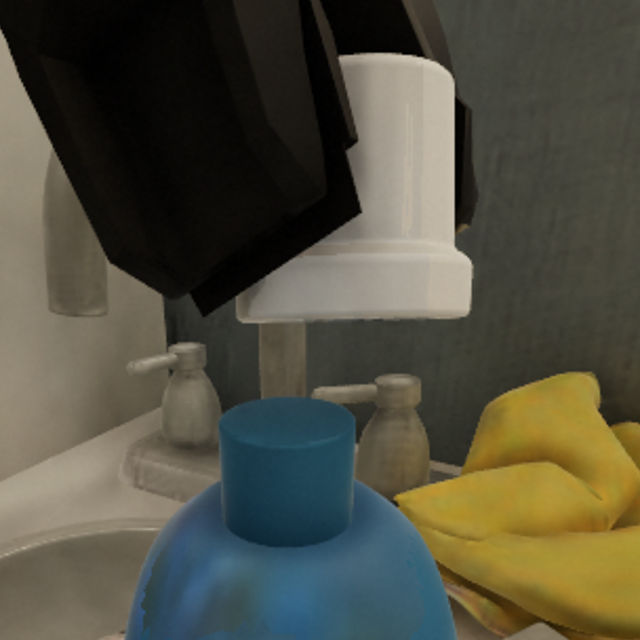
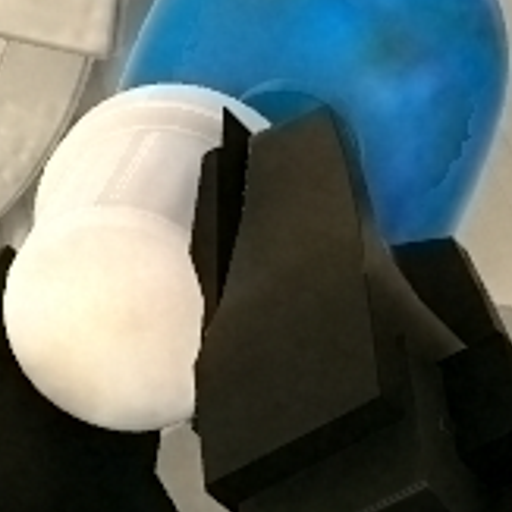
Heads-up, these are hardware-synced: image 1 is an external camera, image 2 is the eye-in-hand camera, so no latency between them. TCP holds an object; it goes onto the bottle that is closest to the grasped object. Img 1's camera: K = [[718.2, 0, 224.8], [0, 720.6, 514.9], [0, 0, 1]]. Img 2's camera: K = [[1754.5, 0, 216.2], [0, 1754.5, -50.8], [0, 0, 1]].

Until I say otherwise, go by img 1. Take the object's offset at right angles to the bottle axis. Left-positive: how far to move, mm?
6.9 mm
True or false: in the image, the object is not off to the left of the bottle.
True
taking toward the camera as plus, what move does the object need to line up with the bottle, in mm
+6.3 mm
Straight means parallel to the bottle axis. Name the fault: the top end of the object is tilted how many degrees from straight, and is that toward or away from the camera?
14 degrees away from the camera
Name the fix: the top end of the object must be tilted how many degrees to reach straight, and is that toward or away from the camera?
14 degrees toward the camera
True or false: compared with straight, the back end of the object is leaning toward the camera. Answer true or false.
false
